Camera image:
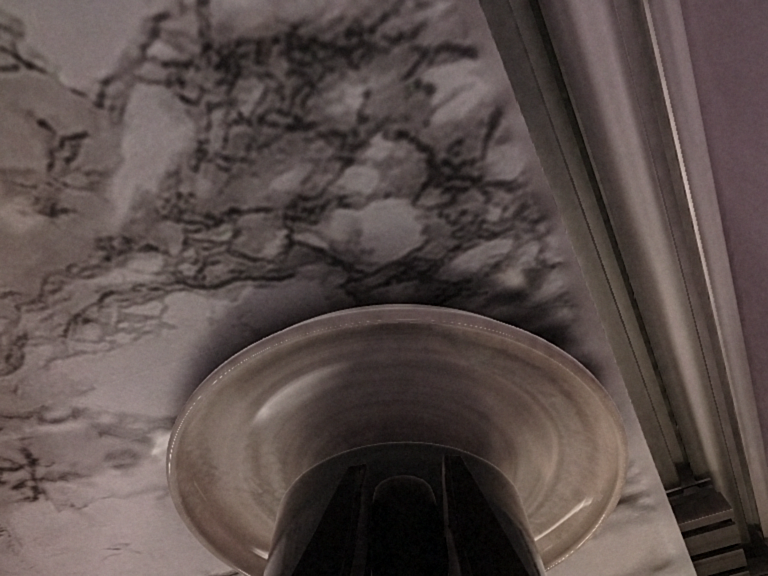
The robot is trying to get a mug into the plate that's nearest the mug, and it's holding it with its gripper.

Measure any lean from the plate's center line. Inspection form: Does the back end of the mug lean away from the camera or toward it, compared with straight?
The back end leans 3.6° away from the camera.
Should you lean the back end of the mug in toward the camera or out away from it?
toward
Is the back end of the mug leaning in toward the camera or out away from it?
away
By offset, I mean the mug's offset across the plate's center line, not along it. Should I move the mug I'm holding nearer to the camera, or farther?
I should move it farther.
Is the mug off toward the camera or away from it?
toward
